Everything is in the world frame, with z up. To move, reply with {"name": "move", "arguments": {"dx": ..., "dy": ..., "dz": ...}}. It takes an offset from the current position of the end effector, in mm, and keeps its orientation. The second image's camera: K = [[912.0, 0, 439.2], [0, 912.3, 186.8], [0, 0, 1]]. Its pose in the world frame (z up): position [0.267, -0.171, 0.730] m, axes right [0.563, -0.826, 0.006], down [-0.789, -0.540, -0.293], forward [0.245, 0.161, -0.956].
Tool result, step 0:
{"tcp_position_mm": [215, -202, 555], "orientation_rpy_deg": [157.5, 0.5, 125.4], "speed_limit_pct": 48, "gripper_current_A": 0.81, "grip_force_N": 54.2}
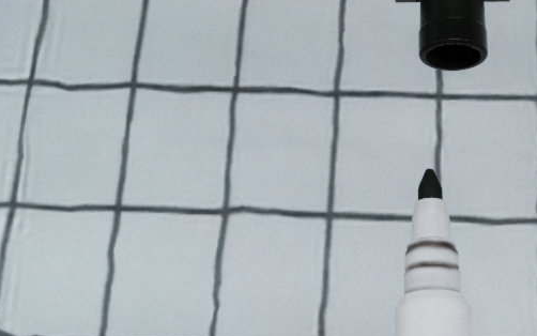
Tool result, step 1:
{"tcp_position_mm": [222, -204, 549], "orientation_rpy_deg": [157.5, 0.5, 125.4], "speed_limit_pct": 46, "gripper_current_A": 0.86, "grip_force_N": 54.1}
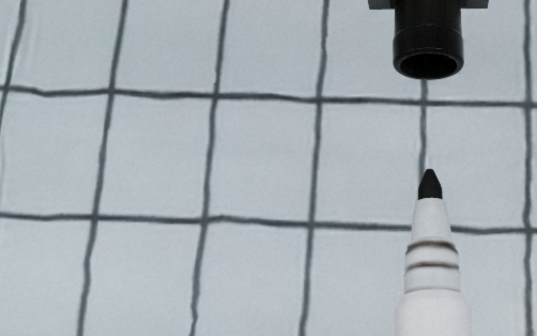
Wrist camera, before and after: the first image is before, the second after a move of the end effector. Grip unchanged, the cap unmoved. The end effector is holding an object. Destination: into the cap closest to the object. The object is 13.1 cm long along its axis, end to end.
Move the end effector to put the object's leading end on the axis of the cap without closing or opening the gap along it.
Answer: {"name": "move", "arguments": {"dx": 0, "dy": 0, "dz": 4}}

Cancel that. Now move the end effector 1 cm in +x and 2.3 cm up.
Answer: {"name": "move", "arguments": {"dx": 10, "dy": 0, "dz": 23}}
